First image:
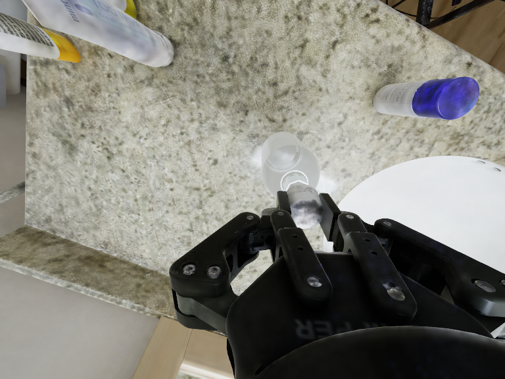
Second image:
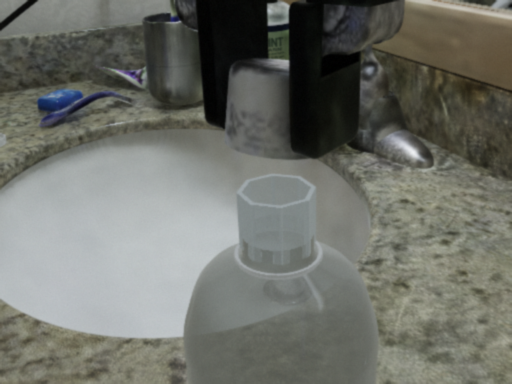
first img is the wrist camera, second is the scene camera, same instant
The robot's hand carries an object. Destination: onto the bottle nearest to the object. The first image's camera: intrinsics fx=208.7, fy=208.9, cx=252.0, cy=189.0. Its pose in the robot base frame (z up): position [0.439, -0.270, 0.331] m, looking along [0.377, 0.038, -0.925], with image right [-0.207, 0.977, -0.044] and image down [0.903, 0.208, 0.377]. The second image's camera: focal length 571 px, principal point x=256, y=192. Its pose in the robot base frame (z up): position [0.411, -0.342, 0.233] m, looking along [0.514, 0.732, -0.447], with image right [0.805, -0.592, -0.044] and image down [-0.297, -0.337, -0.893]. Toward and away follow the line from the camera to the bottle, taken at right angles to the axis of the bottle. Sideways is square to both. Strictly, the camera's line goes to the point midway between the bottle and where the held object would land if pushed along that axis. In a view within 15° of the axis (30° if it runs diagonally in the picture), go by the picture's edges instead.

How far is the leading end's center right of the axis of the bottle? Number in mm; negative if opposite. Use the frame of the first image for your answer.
0.2
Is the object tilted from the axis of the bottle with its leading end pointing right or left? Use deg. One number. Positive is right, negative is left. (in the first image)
5.1
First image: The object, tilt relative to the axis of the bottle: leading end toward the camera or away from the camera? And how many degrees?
Toward, 8.7 degrees
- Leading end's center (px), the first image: x=300, y=199
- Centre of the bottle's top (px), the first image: x=297, y=192
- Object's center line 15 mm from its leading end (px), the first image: x=303, y=210
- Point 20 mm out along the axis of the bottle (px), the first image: x=301, y=202
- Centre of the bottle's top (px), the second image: x=276, y=189
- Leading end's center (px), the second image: x=274, y=144
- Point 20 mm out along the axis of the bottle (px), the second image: x=274, y=124
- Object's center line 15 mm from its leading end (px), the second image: x=280, y=91
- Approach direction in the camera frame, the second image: [0.04, 0.89, 0.45]
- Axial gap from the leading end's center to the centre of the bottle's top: 13.9 mm
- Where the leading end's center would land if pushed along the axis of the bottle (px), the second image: x=276, y=188
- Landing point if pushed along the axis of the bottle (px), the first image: x=298, y=192
